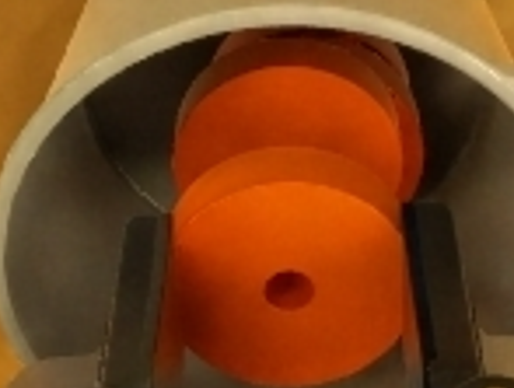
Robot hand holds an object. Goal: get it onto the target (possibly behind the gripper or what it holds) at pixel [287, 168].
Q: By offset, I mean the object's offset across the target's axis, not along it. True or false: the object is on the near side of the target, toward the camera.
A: False
